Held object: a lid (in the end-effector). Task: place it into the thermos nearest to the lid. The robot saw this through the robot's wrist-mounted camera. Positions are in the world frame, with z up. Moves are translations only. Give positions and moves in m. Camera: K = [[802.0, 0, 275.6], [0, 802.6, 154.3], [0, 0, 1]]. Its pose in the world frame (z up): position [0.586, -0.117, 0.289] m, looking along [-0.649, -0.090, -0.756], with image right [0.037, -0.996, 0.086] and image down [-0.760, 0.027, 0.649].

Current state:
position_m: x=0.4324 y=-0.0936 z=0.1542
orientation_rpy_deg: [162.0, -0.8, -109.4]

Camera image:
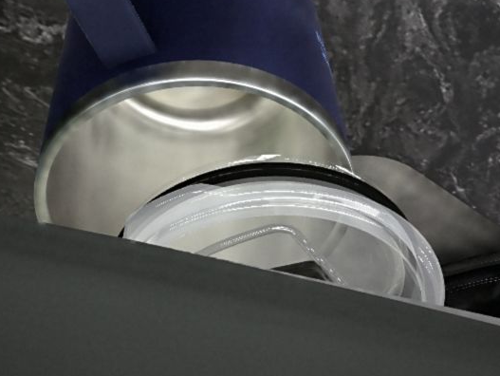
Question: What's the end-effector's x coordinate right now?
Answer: 0.4324 m

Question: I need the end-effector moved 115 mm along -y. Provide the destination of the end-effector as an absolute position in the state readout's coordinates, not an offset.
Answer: x=0.4324 y=-0.2086 z=0.1542
